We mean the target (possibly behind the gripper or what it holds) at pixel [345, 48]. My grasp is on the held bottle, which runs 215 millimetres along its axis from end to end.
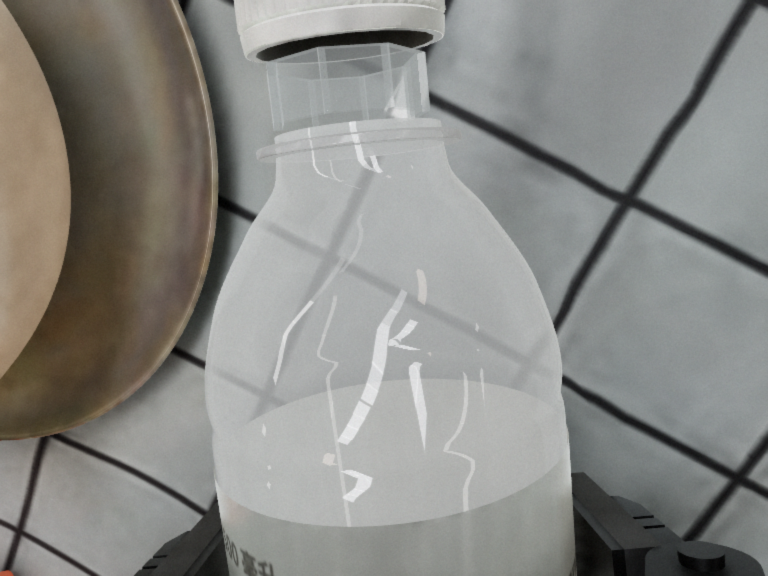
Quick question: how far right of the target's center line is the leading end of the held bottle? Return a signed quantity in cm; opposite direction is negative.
-0.05

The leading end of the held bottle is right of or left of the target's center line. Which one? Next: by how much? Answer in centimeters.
0.05 cm left

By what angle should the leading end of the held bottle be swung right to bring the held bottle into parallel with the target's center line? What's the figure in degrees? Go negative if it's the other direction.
-1

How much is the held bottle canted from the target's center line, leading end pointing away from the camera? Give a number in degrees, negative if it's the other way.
+5

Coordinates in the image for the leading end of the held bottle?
[343, 64]

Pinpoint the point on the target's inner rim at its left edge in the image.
[256, 58]

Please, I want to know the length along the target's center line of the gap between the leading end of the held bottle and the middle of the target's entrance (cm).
0.20

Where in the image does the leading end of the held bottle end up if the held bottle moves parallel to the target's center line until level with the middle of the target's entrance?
[341, 50]
